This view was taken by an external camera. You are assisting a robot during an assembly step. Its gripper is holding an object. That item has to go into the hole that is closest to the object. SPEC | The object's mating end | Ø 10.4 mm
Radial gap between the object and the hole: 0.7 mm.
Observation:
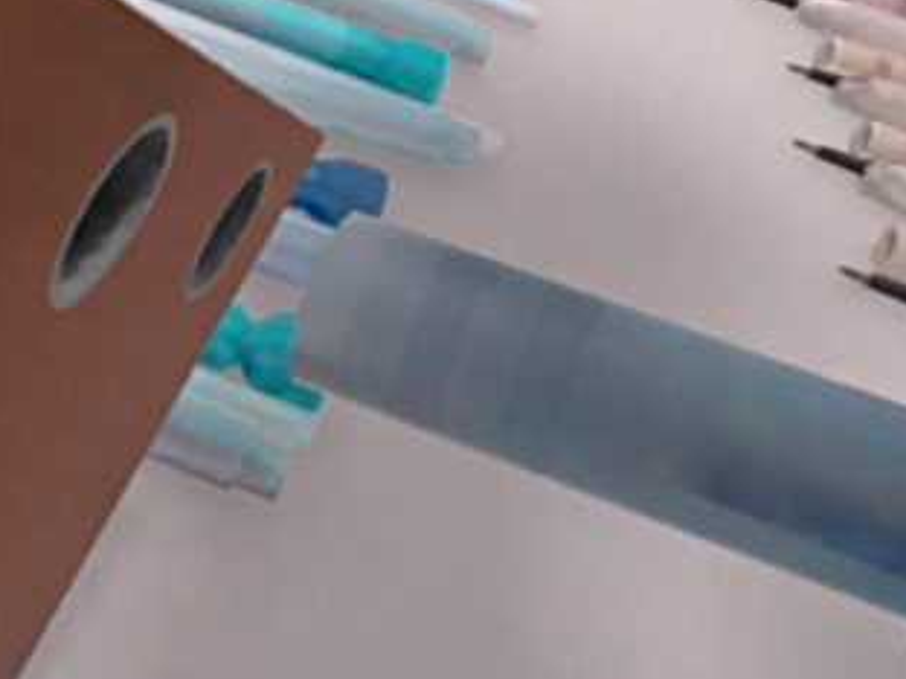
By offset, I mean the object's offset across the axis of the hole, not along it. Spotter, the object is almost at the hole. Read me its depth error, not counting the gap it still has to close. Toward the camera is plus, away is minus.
+2 mm
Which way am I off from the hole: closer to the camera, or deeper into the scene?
Closer to the camera.
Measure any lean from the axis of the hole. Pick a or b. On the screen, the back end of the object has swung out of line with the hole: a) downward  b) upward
b
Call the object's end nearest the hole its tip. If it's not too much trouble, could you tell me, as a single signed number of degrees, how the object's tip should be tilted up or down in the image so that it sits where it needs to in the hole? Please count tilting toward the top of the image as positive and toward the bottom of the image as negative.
+10°
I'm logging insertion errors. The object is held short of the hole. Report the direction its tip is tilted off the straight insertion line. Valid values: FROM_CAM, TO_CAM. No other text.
FROM_CAM
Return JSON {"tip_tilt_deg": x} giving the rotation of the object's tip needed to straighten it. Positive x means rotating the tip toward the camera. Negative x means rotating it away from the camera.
{"tip_tilt_deg": 8}
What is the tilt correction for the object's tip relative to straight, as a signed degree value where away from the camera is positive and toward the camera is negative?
-8°
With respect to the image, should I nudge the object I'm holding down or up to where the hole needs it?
down
